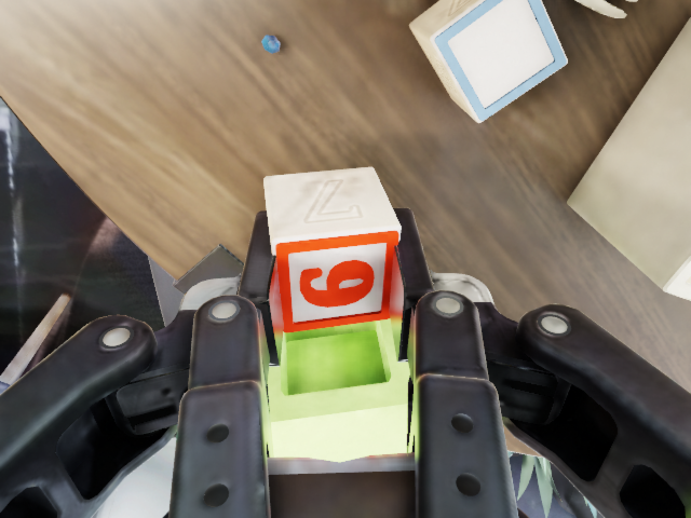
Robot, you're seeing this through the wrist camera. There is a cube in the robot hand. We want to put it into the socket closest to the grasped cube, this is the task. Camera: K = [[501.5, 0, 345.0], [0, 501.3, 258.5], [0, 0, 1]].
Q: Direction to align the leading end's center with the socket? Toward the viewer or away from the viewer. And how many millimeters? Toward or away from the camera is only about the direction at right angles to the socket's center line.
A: 4.8 mm toward
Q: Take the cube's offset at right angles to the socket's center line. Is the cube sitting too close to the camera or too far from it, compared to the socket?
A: Too far
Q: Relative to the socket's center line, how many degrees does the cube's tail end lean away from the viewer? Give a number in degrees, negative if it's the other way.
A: 4
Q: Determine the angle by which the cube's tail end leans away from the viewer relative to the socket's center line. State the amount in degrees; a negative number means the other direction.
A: 4
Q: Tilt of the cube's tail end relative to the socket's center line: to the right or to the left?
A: Right
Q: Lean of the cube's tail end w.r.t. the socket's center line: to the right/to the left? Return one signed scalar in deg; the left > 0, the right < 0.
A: -4
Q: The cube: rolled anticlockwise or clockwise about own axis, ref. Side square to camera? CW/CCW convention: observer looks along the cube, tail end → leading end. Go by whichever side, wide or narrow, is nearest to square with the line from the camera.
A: Anticlockwise
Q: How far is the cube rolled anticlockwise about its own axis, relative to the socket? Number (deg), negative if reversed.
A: 4
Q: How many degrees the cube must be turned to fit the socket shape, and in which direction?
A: 4° clockwise
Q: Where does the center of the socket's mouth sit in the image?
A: (331, 344)
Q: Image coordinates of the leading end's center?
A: (328, 290)
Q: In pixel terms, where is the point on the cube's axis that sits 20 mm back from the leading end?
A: (327, 233)
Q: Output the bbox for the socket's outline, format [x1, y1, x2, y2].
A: [279, 299, 392, 396]
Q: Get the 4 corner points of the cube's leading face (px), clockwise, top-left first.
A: (271, 262), (369, 251), (394, 321), (280, 336)
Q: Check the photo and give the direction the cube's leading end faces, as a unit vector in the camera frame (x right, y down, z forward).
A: [0.00, 0.78, 0.63]
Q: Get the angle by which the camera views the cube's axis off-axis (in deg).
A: 47
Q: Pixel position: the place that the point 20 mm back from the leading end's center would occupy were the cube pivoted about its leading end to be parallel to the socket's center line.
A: (322, 236)
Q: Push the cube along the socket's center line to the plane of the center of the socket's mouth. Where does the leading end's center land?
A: (334, 331)
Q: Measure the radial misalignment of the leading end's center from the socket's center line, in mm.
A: 4.9
